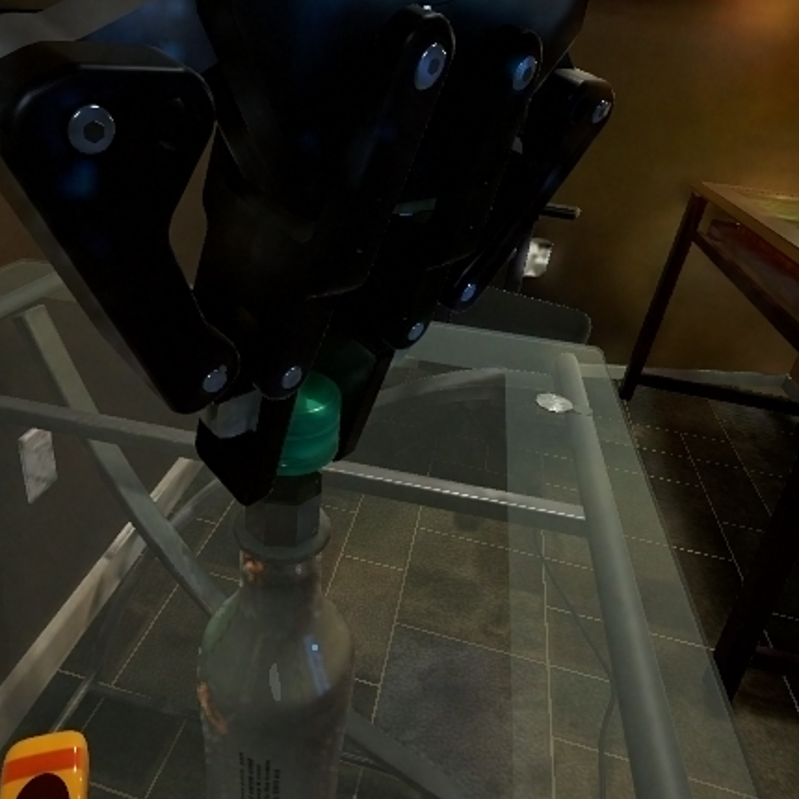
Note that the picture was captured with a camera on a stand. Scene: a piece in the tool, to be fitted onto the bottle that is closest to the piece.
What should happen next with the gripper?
Move the piece 0.0017 m nearer to the camera. Then push it straight on.
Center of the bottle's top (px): [284, 480]
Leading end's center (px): [287, 446]
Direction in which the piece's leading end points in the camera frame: [-0.07, 0.88, 0.46]
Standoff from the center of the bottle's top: 0.0097 m
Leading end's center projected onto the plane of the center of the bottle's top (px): [285, 476]
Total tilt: 0°
